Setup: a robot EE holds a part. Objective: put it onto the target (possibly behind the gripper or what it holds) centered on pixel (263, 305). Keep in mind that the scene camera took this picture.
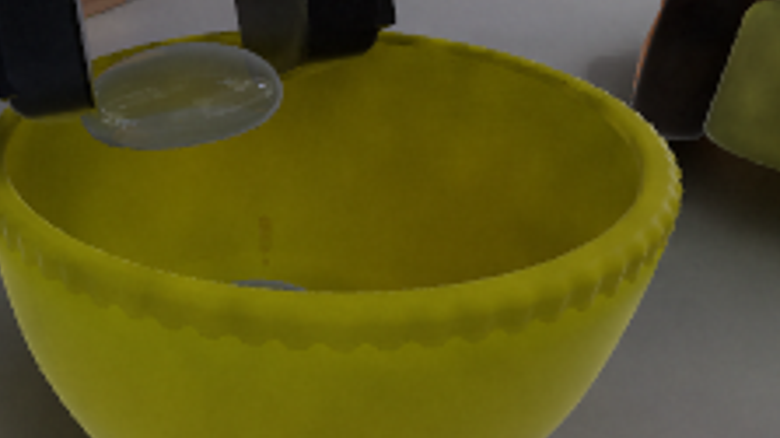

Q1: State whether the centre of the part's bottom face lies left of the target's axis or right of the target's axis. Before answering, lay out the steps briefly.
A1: Leading end at (181, 127), target at (263, 305)
Gap along the axis ≈ 24.0 mm
Pushed straight on, it lands at (188, 326)
Its miss has a component of 74.6 px left
Scale that way ≈ 8.94 px/mm
Offset = 74.6 / 8.94 = 8.3 mm
Answer: left
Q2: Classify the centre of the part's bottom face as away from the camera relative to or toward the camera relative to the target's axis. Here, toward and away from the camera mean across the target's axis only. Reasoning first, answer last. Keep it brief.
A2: Leading end at (181, 127), target at (263, 305)
Gap along the axis ≈ 24.0 mm
Pushed straight on, it lands at (188, 326)
Its miss has a component of 22.0 px toward the camera
Scale that way ≈ 5.61 px/mm
Offset = 22.0 / 5.61 = 3.9 mm
Answer: toward
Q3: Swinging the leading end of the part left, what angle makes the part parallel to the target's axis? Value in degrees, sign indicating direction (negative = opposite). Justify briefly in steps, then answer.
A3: Leading end at (181, 127)
10 mm back along its center line: (168, 19)
If it were straight, that would be at (178, 21)
The difference has a component of 11.6 px left
At about 11.29 px/mm, that's 11.6 / 11.29 = 1.0 mm
Its top leans asin(1.0 / 10) = 6° that way, so its leading end points right
Answer: 6
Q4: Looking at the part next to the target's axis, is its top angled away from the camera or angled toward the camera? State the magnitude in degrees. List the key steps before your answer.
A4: If it were straight, the part would be seen about 66° from end-on
It's seen about 77° from end-on
Its top leans 77 - 66 = 11° away from the camera, so its leading end points toward the camera
Answer: away, 11°
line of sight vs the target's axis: 52°
